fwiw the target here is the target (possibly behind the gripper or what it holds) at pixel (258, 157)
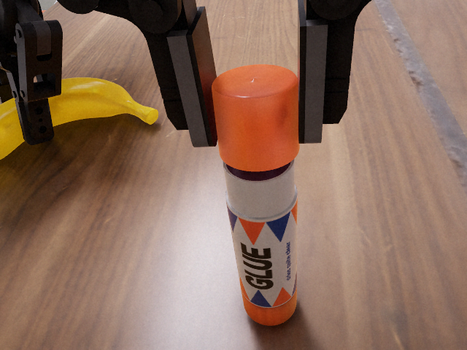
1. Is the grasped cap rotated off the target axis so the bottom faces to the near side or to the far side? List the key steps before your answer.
If it were straight, the grasped cap would be seen about 51° from end-on
It's seen about 58° from end-on
Its top leans 58 - 51 = 7° to the far side, so its bottom points to the near side
So: Near side
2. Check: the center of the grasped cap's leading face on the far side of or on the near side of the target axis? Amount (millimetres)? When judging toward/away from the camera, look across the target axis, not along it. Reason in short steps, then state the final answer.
Bottom at (259, 148), target at (258, 157)
Gap along the axis ≈ 3.8 mm
Pushed straight on, it lands at (259, 157)
Its miss has a component of 0.6 px to the far side
Scale that way ≈ 1.86 px/mm
Offset = 0.6 / 1.86 = 0.3 mm
So: Far side, 0.3 mm
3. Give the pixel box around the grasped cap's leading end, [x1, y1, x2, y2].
[219, 128, 299, 171]
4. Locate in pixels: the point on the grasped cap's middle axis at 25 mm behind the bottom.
(254, 78)
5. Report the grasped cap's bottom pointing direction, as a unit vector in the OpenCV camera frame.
[0.10, 0.80, 0.59]
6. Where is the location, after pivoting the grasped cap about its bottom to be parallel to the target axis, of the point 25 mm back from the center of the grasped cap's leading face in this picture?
(254, 82)
